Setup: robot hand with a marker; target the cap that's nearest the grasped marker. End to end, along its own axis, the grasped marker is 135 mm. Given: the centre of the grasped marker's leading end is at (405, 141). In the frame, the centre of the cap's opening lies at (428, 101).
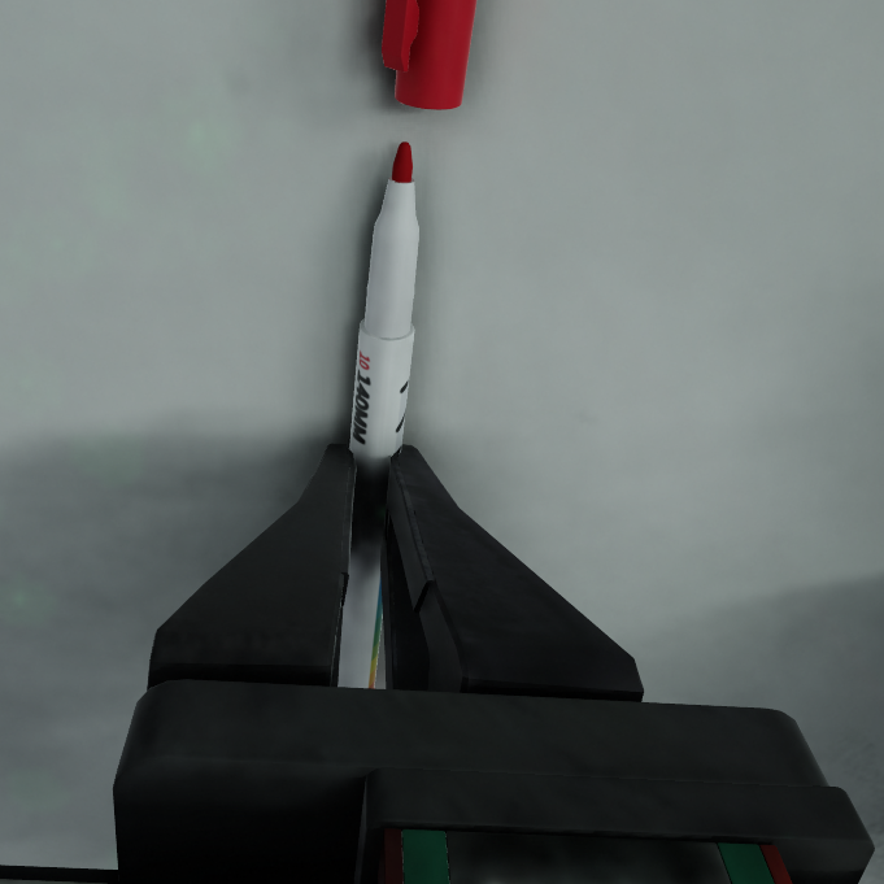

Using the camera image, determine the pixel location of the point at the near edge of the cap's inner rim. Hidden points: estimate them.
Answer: (427, 108)

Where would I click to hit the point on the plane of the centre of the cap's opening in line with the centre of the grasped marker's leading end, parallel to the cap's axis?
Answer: (409, 97)

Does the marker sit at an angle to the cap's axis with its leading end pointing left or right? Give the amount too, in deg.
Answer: 0 deg

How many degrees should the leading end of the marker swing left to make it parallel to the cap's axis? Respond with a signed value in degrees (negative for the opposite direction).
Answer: 0

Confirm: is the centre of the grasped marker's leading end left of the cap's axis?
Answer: Yes

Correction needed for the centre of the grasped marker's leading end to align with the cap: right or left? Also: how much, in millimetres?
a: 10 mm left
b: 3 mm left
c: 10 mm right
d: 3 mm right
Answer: d

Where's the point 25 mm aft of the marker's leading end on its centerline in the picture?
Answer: (392, 276)

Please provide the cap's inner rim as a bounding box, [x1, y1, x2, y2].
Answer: [399, 93, 457, 109]

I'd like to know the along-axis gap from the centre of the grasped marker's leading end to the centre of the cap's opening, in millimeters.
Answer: 8
